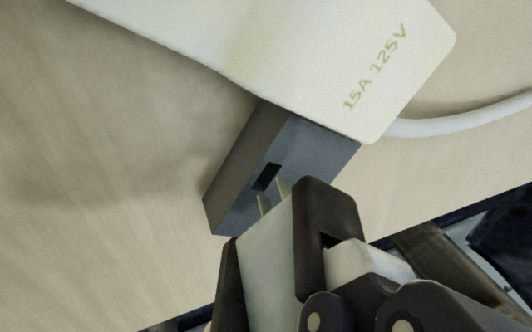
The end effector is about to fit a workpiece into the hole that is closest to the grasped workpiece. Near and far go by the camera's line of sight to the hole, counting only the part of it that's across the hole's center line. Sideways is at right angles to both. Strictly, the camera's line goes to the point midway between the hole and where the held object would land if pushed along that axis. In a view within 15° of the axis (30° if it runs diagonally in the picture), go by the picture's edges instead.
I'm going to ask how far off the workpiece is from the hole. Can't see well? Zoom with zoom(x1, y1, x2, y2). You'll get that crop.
zoom(200, 130, 370, 300)
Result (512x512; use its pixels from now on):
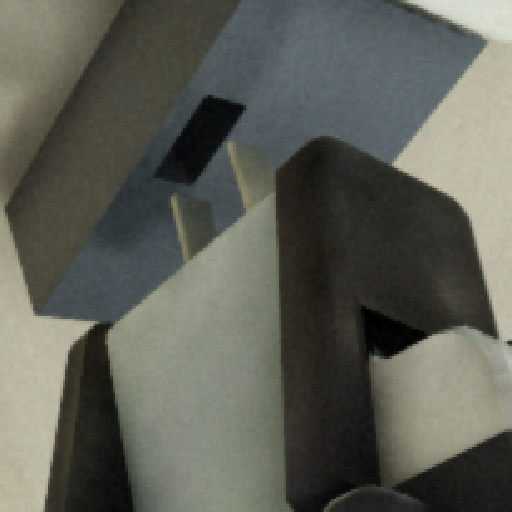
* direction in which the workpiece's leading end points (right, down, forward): [-0.20, -0.76, 0.61]

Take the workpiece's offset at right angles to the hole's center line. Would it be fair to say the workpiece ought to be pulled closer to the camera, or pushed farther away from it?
pushed

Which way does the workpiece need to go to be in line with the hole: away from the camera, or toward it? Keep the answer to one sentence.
It needs to go away from the camera.
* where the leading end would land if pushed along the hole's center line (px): (197, 137)
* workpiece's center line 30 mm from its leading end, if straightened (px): (318, 352)
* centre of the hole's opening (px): (199, 142)
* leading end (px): (217, 173)

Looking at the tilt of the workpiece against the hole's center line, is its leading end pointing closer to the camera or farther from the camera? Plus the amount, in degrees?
closer, 7°

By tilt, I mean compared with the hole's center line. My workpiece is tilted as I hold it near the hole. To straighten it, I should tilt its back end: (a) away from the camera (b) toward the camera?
b
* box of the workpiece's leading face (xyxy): [168, 137, 268, 205]
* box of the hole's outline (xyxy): [151, 93, 247, 186]
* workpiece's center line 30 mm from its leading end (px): (273, 388)

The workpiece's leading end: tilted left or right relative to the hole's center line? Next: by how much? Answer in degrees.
right, 12°
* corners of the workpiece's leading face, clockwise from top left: (168, 196), (232, 137), (268, 148), (204, 205)
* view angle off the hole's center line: 46°
